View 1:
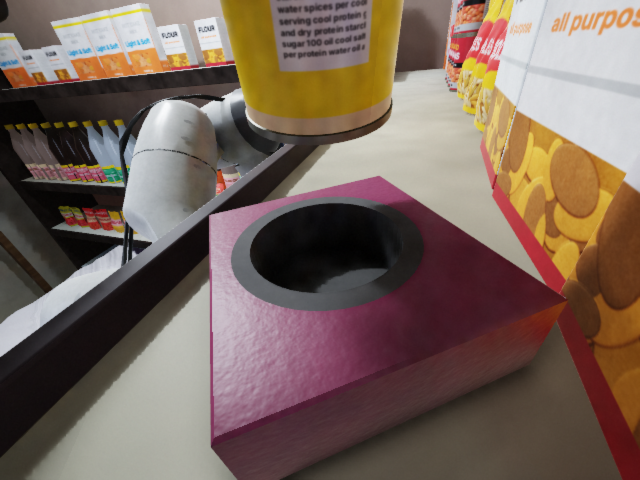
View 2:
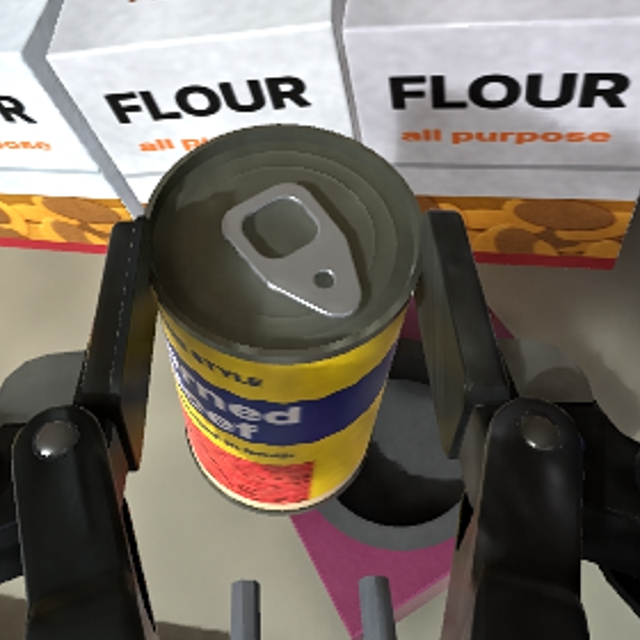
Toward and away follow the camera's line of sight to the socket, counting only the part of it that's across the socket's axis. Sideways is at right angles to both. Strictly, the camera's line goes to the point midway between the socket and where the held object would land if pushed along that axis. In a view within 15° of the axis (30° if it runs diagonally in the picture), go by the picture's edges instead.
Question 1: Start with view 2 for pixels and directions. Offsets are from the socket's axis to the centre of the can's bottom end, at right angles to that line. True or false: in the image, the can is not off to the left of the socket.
False

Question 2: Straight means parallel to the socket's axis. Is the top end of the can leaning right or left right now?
Right
